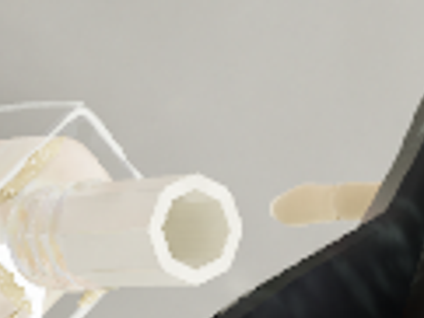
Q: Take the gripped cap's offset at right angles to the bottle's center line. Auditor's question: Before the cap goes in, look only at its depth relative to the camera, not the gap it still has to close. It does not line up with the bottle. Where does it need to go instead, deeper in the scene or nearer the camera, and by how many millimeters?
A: Deeper in the scene, 3.5 mm
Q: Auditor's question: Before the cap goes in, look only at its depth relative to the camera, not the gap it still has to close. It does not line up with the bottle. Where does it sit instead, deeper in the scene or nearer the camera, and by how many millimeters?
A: Nearer the camera, 3.5 mm
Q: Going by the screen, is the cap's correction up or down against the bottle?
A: The correction is down on the screen.
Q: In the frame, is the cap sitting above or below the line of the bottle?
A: Above
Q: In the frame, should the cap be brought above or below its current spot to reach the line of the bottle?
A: Below
